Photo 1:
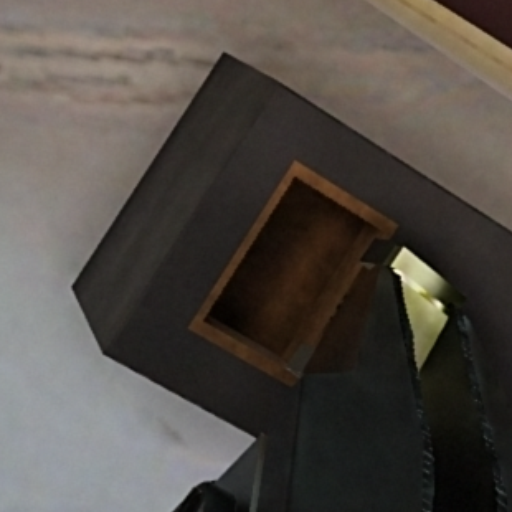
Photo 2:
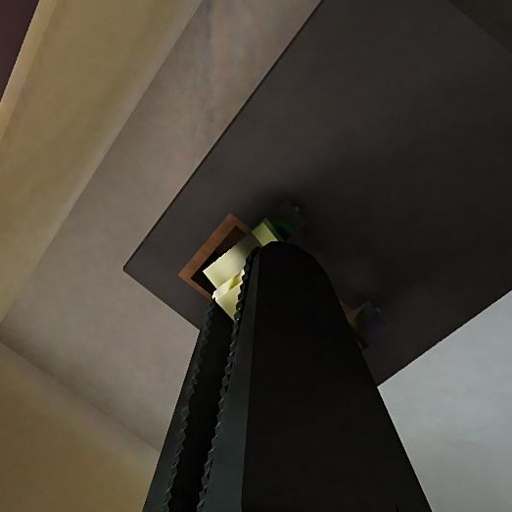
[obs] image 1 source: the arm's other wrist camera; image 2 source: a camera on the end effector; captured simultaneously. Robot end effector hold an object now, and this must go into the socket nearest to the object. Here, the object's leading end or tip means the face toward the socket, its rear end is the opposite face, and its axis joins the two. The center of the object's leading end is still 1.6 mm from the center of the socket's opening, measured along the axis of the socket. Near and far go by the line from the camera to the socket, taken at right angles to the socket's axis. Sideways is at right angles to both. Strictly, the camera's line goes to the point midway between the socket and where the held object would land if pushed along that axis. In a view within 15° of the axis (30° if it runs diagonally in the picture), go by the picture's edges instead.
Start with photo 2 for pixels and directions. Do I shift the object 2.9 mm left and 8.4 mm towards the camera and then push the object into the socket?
No. That move goes the wrong way. Swing the object's rear end 11.0 deg right and 2.8 deg away from the camera, pivoting on its leading end. Roll it 6.9 deg counterclockwise, as seen from its rear end. Shift the object 2.9 mm left and 8.4 mm away from the camera. Then guide it straight in.
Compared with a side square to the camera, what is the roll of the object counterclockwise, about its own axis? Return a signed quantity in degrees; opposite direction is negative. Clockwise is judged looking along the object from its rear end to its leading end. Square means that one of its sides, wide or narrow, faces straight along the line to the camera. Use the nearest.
-7.8
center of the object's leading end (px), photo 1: [360, 329]
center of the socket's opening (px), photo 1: [294, 275]
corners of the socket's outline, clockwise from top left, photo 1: [294, 176], [384, 232], [294, 373], [202, 320]
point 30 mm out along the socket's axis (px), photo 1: [376, 355]
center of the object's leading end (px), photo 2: [314, 275]
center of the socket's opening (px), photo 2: [270, 299]
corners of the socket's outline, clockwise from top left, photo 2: [235, 225], [357, 321], [303, 366], [190, 278]
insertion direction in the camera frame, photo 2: [0.36, -0.53, 0.76]
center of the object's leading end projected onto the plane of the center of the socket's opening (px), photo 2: [319, 266]
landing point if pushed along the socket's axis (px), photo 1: [356, 325]
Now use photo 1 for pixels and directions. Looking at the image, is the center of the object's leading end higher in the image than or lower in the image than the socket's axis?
lower
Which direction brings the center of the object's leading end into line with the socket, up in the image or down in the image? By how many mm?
5.9 mm up
